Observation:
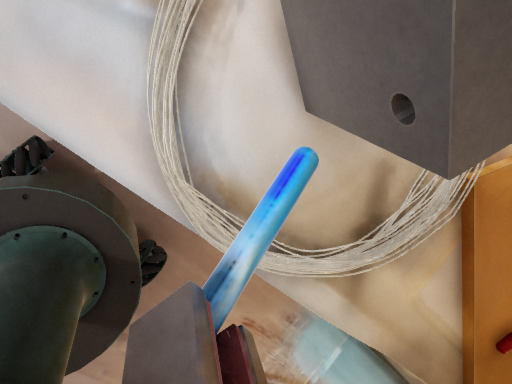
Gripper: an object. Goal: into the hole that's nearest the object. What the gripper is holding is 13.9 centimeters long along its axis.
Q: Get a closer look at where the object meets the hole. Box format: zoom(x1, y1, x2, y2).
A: zoom(160, 0, 470, 310)
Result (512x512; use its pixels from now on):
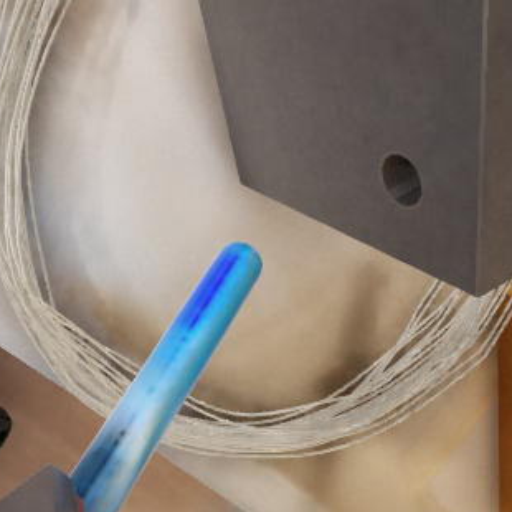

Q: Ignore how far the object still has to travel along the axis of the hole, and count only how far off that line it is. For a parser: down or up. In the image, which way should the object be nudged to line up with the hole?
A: down

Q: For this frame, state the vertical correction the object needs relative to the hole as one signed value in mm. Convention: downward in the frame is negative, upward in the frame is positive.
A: -1.6 mm

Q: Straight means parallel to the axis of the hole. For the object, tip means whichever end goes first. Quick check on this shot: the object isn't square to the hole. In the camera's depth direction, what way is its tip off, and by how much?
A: Away from the camera, 20°
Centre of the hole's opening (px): (401, 180)
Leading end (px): (246, 253)
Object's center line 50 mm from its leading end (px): (104, 473)
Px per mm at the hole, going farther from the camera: 3.2
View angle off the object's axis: 52°
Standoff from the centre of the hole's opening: 0.0367 m
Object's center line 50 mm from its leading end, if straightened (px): (9, 378)
